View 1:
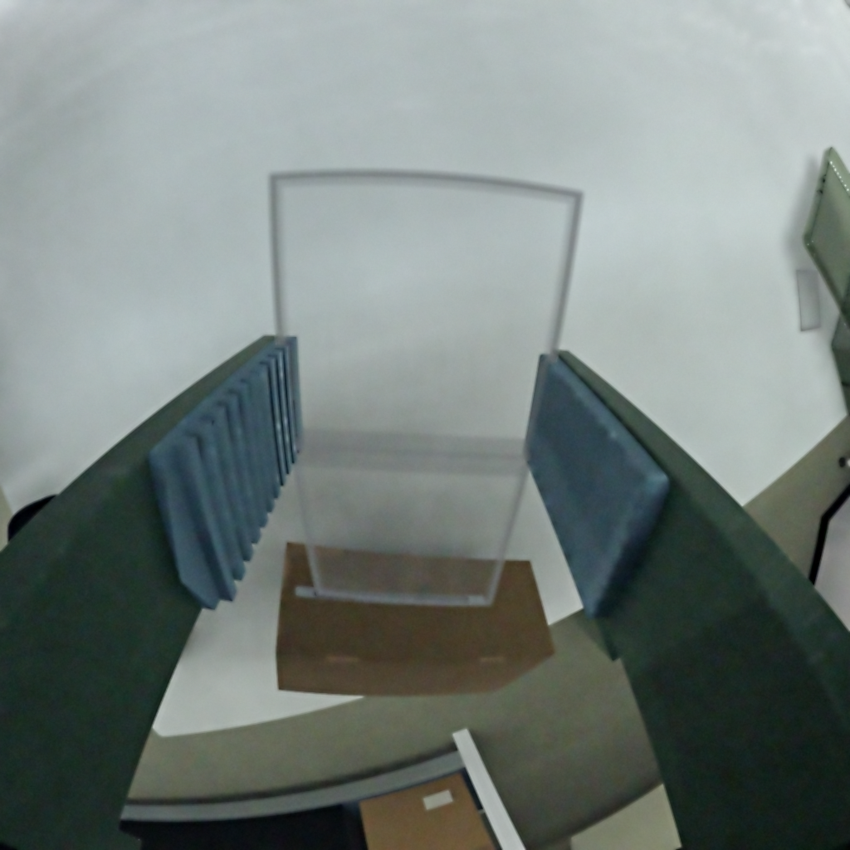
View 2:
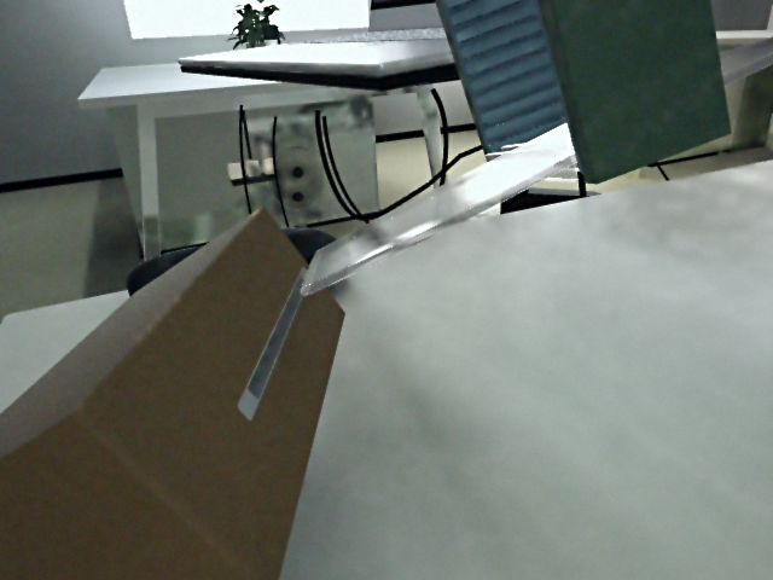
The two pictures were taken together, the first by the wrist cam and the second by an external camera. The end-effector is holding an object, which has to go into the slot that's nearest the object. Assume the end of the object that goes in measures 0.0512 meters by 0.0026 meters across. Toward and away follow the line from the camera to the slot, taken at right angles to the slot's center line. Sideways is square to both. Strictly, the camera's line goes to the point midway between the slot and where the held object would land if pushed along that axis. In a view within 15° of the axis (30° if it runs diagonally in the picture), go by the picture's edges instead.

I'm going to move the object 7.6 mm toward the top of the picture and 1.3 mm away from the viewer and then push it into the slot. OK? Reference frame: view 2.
Not yet. That move goes the wrong way. Swing the object's rear end 5° toward the top of the picture and 14° toward the viewer, pivoting on its leading end. Roll it 8° anticlockwise, as seen from its rear end. Shift the object 7.6 mm toward the bottom of the picture and 1.3 mm away from the viewer. Then guide it straight in.
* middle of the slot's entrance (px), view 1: [394, 598]
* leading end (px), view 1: [403, 602]
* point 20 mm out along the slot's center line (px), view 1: [410, 568]
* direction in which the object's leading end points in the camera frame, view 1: [-0.06, 0.85, 0.53]
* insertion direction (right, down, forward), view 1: [-0.28, 0.74, 0.61]
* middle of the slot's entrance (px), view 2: [283, 326]
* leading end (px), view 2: [309, 269]
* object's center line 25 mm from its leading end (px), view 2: [412, 218]
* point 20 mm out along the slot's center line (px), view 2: [354, 283]
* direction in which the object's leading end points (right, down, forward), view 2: [-0.90, 0.45, 0.02]
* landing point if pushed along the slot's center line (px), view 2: [262, 299]
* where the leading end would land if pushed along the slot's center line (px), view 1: [393, 619]
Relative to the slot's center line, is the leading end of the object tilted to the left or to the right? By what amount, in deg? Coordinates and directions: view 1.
14° right
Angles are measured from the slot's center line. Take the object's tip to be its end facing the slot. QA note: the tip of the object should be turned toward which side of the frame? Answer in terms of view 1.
Left
